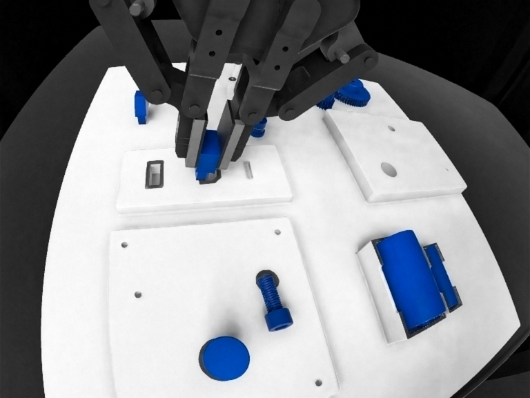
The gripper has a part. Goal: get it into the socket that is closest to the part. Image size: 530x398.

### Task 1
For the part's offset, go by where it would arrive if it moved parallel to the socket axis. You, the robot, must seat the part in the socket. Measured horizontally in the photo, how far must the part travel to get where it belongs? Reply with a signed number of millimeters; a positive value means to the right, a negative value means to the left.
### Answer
+5 mm

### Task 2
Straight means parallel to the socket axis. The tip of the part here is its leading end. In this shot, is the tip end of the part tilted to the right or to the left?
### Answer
It's tilted to the left.

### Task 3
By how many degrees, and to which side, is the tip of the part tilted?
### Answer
9.0° to the left

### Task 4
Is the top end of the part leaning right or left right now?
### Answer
Right

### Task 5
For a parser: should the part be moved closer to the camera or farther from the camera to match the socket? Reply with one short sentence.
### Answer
It should be moved farther from the camera.
